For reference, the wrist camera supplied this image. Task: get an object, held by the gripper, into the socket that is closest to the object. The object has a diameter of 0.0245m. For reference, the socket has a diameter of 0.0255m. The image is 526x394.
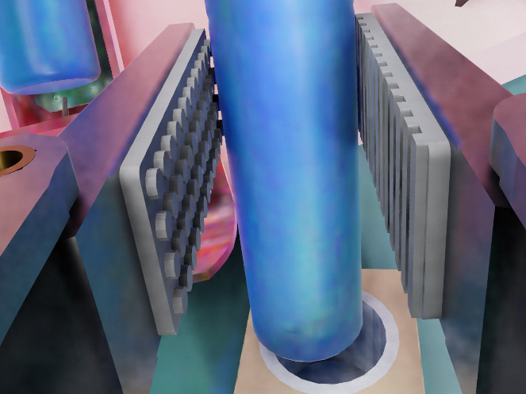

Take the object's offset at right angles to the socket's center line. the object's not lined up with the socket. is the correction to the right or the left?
to the right
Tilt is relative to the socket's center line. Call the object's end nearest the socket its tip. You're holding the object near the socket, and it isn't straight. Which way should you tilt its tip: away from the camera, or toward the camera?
away
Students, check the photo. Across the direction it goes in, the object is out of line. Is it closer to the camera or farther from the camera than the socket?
Farther
